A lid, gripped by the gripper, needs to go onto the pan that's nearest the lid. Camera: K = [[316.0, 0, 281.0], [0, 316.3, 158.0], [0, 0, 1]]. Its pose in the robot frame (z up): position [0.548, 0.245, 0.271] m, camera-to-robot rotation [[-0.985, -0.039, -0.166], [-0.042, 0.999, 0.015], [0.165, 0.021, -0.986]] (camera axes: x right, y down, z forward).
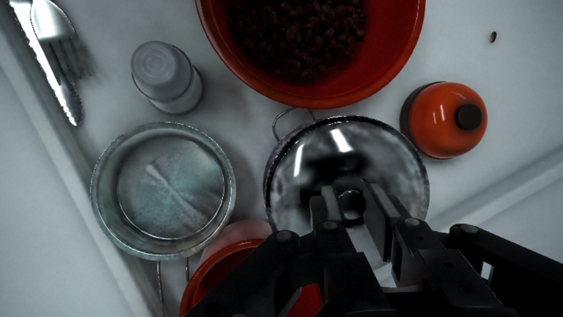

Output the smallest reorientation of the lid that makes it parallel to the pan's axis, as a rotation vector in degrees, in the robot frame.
[8, -9, 0]
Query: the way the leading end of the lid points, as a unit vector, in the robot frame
[-0.16, -0.14, -0.98]
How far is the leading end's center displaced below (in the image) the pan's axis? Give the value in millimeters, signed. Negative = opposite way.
+4.0
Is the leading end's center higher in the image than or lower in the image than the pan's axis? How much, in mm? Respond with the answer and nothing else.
lower, 4.0 mm
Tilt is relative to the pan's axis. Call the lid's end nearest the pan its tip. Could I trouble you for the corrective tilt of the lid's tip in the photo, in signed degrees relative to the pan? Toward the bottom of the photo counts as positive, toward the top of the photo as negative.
+10°
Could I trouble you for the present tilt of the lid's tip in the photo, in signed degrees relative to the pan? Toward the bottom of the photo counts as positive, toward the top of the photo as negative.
-10°
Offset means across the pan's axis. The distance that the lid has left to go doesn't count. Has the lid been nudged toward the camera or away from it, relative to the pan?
Toward it
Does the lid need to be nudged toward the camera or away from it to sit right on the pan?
Away from it
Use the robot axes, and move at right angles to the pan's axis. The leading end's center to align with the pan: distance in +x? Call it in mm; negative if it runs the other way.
-9.5
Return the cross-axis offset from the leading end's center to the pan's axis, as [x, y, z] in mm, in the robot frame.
[-9.5, -1.2, 0.0]
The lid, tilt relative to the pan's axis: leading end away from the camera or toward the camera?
away
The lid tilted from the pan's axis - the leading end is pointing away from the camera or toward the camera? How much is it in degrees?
away, 6°
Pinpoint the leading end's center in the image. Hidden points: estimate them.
(346, 198)
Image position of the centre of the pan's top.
(328, 184)
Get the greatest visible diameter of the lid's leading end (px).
166 px
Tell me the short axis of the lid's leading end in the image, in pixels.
158 px
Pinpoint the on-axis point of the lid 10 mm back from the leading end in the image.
(350, 203)
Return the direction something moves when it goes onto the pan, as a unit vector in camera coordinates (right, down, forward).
[-0.17, -0.02, 0.99]
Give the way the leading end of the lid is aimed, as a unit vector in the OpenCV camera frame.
[0.00, -0.15, 0.99]
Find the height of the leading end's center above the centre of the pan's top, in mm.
61.6 mm
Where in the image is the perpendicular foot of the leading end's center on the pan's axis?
(363, 196)
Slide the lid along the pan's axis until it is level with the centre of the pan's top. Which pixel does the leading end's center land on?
(316, 186)
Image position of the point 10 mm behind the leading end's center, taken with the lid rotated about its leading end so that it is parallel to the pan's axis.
(353, 200)
